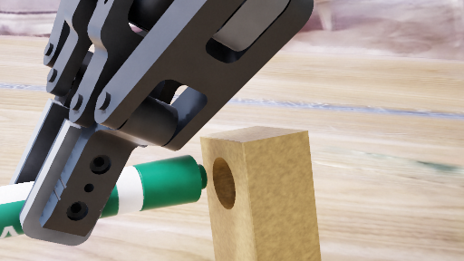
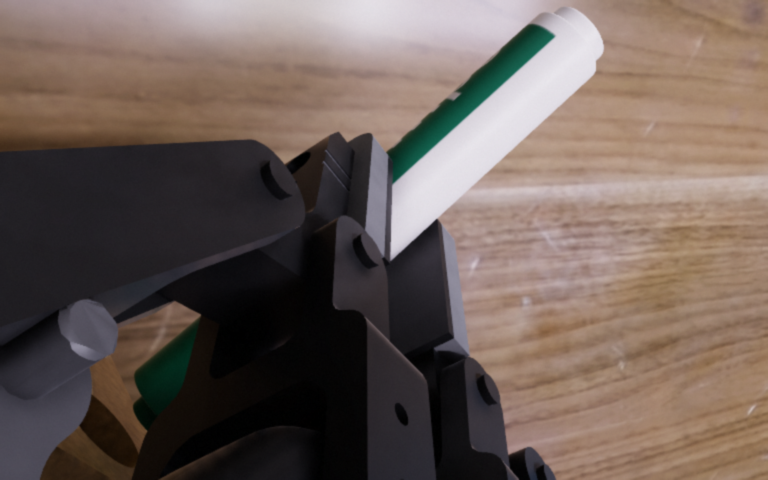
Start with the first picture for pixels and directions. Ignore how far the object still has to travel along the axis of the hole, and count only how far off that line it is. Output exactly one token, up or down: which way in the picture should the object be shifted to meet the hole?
down
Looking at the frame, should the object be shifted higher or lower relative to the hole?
Lower
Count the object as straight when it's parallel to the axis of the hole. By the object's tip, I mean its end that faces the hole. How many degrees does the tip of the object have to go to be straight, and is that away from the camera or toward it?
5°, toward the camera
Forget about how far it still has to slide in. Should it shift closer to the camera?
Yes
